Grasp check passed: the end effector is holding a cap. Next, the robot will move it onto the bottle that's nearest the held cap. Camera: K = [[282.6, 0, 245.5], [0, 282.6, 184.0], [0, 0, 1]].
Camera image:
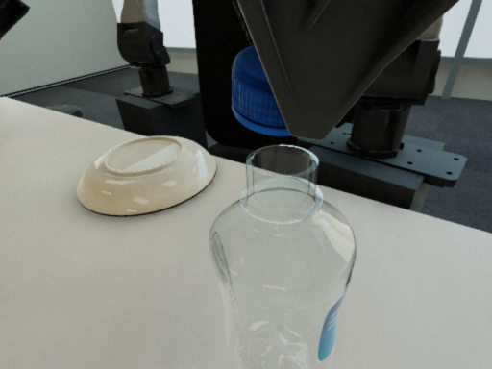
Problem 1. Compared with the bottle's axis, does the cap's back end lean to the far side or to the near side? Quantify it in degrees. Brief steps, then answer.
If it were straight, the cap would be seen about 72° from end-on
It's seen about 56° from end-on
Its back end leans 72 - 56 = 16° to the near side, so its lower end points to the far side
Answer: Near side, 16°
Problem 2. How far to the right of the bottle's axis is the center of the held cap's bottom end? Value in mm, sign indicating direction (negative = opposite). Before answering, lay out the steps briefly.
Lower end at (277, 107), bottle at (281, 159)
Gap along the axis ≈ 18.0 mm
Pushed straight on, it lands at (277, 152)
Its miss has a component of 4.4 px left
Scale that way ≈ 2.67 px/mm
Offset = 4.4 / 2.67 = 1.6 mm
Answer: -1.6
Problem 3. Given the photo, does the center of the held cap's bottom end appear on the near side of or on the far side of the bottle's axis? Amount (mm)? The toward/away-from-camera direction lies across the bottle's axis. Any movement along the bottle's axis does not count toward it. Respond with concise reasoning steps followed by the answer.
Lower end at (277, 107), bottle at (281, 159)
Gap along the axis ≈ 18.0 mm
Pushed straight on, it lands at (277, 152)
Its miss has a component of 6.6 px to the far side
Scale that way ≈ 1.24 px/mm
Offset = 6.6 / 1.24 = 5.3 mm
Answer: Far side, 5.3 mm
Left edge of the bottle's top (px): (245, 159)
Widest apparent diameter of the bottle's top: 73 px
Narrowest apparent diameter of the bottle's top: 35 px
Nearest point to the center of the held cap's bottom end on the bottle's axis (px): (282, 112)
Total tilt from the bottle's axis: 17°
